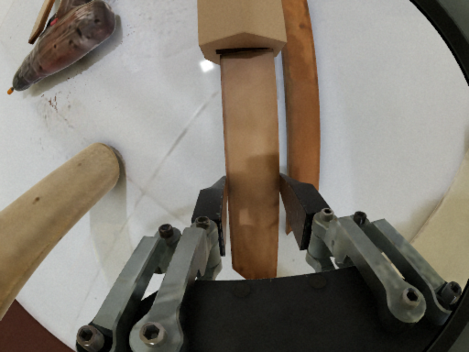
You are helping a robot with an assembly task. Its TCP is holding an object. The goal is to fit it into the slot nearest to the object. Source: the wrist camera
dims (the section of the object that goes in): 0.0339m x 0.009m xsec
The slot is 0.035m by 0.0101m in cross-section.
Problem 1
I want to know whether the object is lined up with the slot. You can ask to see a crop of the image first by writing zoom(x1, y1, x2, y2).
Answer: zoom(130, 10, 390, 270)
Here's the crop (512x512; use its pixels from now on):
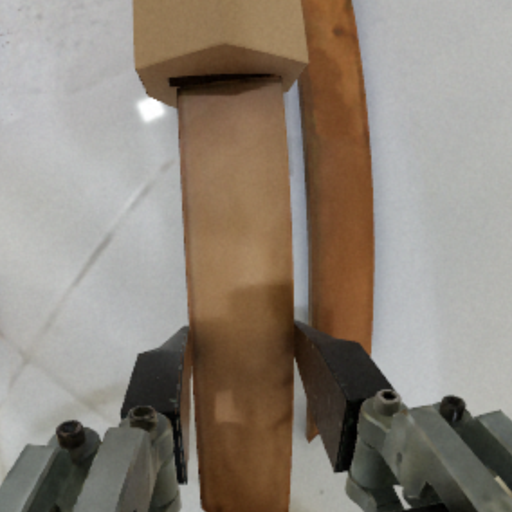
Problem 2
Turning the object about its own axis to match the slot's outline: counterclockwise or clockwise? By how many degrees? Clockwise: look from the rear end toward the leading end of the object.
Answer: Clockwise, 9 degrees
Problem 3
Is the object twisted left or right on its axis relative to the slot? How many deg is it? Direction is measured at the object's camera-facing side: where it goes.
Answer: Left, 9 degrees
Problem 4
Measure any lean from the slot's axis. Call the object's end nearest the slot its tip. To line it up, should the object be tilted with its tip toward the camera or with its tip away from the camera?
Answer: Tilt it 3° with its tip toward the camera.
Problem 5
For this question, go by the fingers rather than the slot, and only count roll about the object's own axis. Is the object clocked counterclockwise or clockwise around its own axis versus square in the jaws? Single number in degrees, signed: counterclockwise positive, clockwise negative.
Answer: 9
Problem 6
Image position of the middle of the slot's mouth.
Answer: (220,79)
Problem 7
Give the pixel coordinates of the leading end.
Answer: (229,83)
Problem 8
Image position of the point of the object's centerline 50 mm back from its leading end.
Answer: (238,230)
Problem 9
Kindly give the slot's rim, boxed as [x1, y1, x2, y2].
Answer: [166, 73, 276, 87]
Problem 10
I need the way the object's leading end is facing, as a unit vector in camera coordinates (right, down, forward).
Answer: [-0.05, -0.98, -0.21]
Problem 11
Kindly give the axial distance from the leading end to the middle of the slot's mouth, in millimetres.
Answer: 2 mm
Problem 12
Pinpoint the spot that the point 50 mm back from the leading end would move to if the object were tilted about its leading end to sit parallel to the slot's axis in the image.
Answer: (239,230)
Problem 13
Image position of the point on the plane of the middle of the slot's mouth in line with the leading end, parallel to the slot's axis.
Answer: (229,78)
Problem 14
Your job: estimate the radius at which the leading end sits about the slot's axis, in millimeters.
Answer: 3 mm
